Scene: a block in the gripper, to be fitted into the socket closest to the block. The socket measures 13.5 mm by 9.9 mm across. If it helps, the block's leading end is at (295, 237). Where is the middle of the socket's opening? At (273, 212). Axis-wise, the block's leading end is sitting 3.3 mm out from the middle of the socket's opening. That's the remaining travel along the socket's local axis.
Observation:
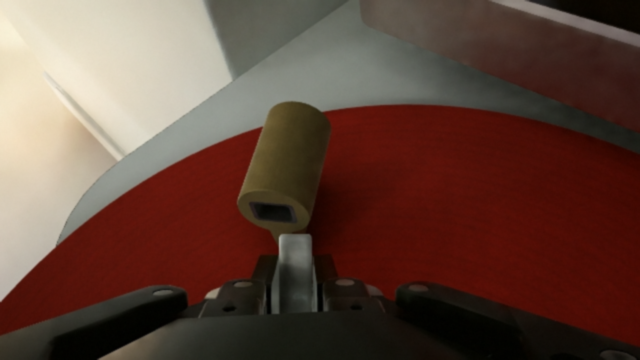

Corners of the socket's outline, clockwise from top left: (252, 203), (288, 206), (293, 221), (259, 218)
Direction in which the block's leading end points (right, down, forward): [-0.03, -0.87, 0.49]
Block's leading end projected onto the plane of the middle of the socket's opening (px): (297, 229)
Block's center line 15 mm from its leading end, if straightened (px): (286, 273)
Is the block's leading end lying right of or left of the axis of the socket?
Right
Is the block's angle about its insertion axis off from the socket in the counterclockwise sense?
No.
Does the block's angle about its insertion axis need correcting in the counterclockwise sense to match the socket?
Yes.
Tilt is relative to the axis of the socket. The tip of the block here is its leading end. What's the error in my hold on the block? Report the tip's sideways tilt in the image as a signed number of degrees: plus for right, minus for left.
-13°
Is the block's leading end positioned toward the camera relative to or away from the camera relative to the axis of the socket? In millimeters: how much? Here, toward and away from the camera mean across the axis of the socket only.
8 mm away
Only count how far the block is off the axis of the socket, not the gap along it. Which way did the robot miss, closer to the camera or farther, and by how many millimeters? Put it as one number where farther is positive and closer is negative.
+8 mm
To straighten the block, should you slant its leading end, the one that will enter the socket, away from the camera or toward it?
away
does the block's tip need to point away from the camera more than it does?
yes
